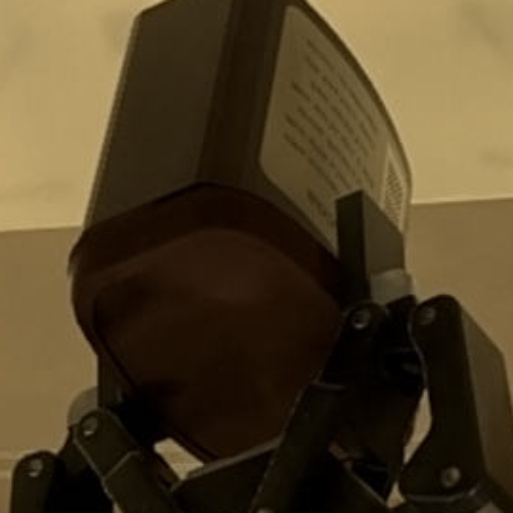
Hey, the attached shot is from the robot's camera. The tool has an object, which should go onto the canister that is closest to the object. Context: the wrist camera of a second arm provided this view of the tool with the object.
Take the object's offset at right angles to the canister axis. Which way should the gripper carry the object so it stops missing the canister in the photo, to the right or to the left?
It should carry it to the left.
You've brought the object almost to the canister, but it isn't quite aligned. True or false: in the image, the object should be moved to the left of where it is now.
True
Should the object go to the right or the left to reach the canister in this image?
The left
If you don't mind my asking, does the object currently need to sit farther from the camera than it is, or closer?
farther
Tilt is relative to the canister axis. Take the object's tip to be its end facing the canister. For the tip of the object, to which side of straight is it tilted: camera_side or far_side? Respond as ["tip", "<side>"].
["tip", "camera_side"]
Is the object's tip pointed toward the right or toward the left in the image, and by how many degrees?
Toward the left, 5°
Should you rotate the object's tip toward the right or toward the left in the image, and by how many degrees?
Toward the right, 5°
